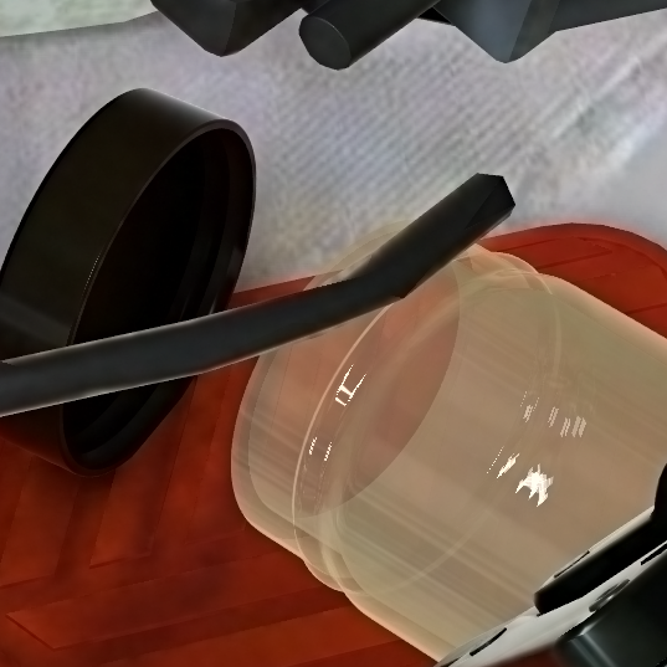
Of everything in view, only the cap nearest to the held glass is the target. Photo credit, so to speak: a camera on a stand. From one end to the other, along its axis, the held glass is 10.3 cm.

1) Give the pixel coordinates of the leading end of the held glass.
[354, 380]
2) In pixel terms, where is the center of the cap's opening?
[159, 299]
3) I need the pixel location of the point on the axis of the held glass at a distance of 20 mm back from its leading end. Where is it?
[474, 452]
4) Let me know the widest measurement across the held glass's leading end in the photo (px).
356
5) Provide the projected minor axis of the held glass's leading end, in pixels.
184
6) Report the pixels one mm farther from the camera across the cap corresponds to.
2.8
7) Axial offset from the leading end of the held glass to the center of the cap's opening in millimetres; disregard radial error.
30.3 mm
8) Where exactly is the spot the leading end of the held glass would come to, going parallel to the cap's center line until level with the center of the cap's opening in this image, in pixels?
[147, 289]
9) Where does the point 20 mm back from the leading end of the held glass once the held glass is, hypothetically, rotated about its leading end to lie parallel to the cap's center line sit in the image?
[495, 441]
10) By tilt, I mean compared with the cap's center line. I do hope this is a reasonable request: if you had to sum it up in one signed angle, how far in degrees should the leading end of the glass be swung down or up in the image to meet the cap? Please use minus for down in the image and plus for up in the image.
-6.7°
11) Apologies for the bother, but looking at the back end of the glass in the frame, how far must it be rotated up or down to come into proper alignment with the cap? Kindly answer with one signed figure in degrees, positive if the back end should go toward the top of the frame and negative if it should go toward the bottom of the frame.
+6.7°
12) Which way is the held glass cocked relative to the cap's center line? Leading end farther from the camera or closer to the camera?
Farther
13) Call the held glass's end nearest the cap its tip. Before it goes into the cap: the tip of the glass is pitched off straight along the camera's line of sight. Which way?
Away from the lens
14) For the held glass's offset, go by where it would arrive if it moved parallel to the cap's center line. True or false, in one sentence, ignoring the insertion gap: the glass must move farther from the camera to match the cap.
True, it must move farther from the camera.
